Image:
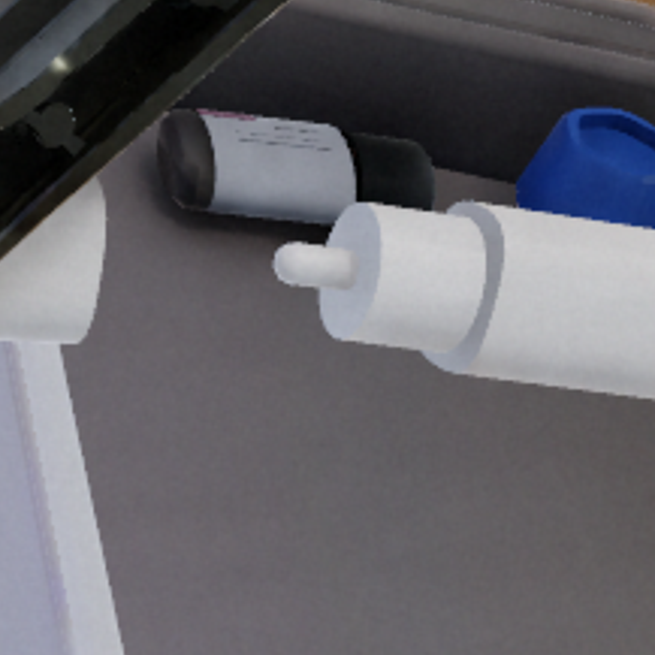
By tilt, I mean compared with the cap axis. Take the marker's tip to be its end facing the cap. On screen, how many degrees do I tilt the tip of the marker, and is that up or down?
4°, down
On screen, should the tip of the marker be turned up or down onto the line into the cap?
down
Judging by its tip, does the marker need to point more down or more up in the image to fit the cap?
down
